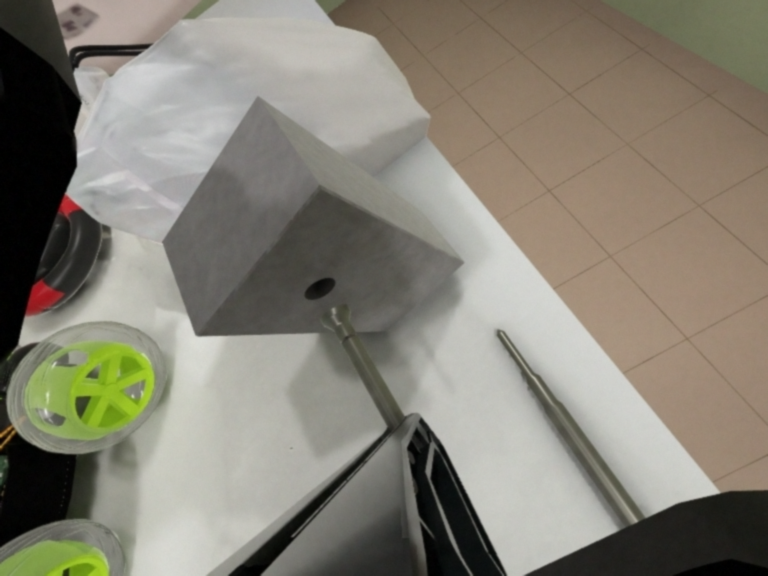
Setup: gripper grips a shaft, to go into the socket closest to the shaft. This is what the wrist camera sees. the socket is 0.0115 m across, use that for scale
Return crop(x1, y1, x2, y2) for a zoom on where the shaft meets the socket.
crop(240, 230, 430, 420)
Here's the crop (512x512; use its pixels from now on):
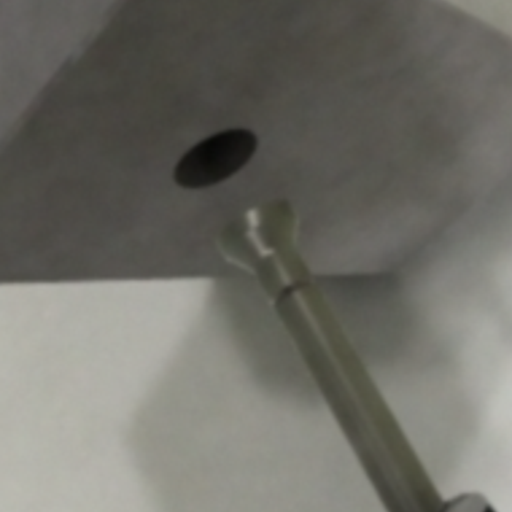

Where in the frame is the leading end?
(252, 219)

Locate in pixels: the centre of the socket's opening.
(216, 159)

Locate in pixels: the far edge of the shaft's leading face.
(258, 230)

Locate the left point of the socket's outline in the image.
(175, 182)

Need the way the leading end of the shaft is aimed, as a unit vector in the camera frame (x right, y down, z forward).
[-0.52, -0.81, 0.28]

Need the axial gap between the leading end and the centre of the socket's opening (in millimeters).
9.7 mm

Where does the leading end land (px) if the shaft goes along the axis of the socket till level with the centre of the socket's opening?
(216, 159)

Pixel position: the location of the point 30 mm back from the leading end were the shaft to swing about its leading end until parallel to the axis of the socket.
(378, 436)

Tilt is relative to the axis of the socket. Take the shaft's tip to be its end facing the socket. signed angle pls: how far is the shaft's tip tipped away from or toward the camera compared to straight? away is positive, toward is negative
-7.3°

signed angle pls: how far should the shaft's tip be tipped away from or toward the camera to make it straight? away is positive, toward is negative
+7.3°

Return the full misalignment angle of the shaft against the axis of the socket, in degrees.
7.4 degrees
